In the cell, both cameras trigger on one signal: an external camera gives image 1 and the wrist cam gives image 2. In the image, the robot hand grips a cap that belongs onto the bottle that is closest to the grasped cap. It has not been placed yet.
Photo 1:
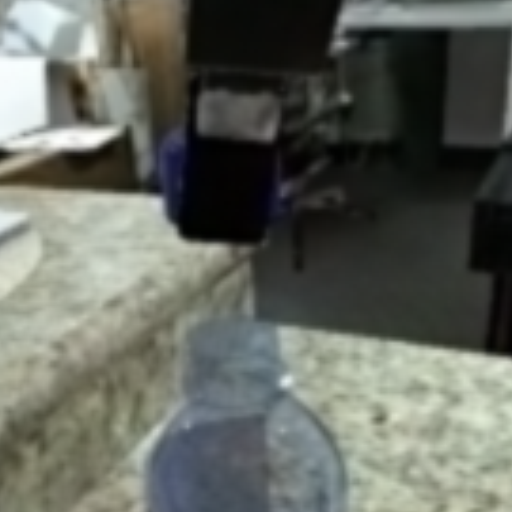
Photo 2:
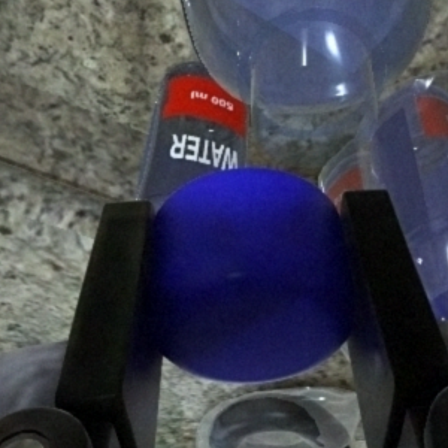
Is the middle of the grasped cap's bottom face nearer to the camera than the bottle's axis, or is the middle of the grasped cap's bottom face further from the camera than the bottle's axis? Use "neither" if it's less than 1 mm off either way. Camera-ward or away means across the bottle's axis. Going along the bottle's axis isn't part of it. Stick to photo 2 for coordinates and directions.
neither

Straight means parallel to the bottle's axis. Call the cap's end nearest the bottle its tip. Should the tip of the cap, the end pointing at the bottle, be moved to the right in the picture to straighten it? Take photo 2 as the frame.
Yes

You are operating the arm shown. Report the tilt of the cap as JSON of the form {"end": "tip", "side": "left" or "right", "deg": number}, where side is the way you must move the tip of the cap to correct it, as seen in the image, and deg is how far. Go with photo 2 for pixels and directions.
{"end": "tip", "side": "right", "deg": 4}

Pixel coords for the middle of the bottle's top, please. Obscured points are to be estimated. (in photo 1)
[232, 333]

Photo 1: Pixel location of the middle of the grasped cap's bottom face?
[222, 210]

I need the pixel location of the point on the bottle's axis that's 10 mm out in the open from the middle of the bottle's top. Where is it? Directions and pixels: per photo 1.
[229, 299]

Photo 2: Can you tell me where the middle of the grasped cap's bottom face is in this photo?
[247, 237]

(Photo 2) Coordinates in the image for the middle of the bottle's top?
[313, 121]

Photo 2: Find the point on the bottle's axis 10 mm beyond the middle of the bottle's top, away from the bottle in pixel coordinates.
[315, 155]

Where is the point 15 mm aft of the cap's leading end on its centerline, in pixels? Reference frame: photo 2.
[251, 313]

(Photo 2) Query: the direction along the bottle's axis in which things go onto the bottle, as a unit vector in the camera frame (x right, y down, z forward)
[0.01, -0.77, 0.64]

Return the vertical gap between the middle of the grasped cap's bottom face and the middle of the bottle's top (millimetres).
30

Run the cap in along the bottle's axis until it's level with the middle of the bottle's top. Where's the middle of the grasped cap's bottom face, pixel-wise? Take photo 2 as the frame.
[252, 120]

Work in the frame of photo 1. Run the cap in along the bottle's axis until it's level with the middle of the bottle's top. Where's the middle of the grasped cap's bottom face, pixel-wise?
[231, 315]

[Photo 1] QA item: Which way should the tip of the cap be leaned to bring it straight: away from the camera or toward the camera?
The tip should be leaned 4° toward the camera.

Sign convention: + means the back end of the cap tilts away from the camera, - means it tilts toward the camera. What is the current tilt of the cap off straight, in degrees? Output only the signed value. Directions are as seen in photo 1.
-4
